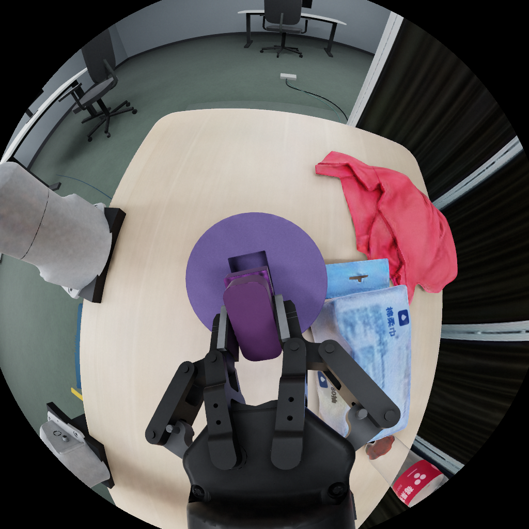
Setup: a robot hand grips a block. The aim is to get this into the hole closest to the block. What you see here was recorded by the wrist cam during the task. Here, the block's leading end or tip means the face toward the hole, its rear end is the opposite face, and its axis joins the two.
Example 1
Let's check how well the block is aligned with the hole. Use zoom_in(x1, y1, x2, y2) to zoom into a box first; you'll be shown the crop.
zoom_in(180, 220, 320, 360)
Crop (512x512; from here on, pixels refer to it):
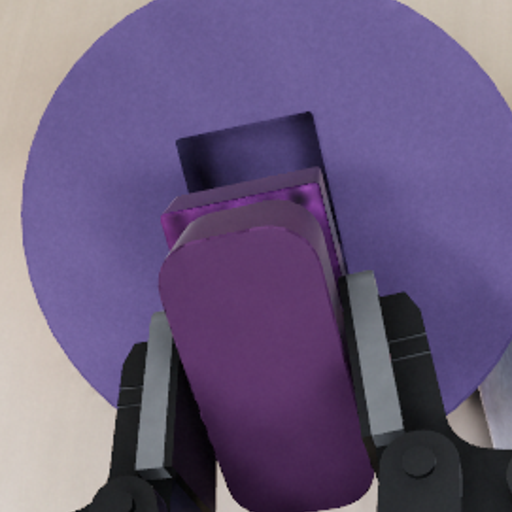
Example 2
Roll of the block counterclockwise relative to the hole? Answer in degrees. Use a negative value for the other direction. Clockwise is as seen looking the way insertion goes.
1
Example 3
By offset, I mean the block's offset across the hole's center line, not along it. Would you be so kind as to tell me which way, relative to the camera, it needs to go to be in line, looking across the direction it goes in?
Toward the camera
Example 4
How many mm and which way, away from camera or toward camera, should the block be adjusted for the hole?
2.7 mm toward the camera.
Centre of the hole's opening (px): [273, 249]
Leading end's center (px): [282, 315]
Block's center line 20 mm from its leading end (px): [275, 358]
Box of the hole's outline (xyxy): [174, 109, 365, 371]
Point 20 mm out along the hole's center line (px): [265, 276]
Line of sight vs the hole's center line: 19°
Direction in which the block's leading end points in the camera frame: [0.03, -0.21, 0.98]
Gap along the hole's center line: 34.1 mm
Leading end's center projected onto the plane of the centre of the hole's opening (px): [292, 263]
